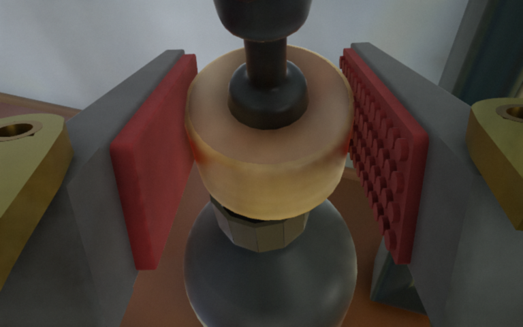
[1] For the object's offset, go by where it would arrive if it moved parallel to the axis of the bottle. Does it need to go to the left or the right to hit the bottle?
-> left

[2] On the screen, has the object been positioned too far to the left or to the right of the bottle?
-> It has been positioned too far to the right.

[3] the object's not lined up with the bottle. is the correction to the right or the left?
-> to the left

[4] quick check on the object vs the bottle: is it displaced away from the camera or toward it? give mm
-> toward the camera, 5 mm
